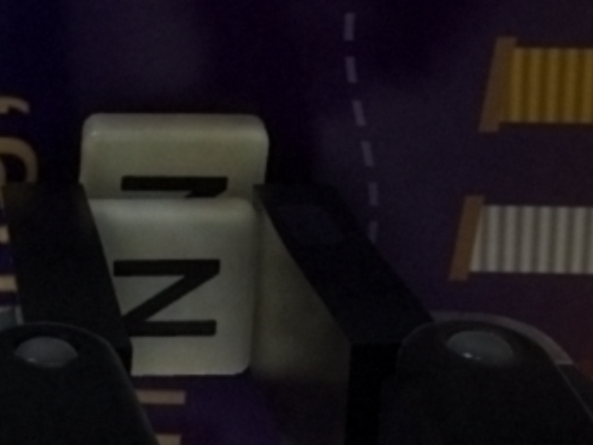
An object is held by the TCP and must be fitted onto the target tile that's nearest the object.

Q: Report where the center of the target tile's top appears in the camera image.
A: (171, 211)
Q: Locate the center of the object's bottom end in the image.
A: (158, 280)
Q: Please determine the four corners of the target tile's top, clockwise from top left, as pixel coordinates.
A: (84, 130), (273, 132), (254, 287), (76, 284)
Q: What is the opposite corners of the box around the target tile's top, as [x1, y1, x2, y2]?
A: [76, 130, 273, 287]
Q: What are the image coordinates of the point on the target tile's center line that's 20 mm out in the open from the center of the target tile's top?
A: (194, 321)
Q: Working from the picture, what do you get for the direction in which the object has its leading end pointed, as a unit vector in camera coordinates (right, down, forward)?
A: [0.00, -0.35, 0.94]
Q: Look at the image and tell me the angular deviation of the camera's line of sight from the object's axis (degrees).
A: 26
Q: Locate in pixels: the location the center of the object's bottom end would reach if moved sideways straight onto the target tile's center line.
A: (174, 222)
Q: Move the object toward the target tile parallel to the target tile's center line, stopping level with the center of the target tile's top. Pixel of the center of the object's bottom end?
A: (156, 268)
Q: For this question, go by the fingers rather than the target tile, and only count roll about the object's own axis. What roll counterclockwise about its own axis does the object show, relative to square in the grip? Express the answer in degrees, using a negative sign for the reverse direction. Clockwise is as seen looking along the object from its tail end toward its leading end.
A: 1
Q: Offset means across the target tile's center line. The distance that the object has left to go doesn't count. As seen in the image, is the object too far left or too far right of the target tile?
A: Too far left
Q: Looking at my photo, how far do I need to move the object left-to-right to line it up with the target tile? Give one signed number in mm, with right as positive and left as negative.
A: +3 mm
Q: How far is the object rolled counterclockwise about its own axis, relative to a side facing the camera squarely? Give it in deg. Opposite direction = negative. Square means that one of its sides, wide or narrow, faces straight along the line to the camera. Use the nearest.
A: -20
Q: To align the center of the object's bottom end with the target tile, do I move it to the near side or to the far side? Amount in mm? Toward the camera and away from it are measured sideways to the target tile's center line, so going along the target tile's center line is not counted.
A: 7 mm to the near side
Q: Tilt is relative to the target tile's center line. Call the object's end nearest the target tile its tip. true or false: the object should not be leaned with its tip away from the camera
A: true
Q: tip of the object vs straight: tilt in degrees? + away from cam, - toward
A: +9°
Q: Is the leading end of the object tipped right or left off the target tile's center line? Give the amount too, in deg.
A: 4° left
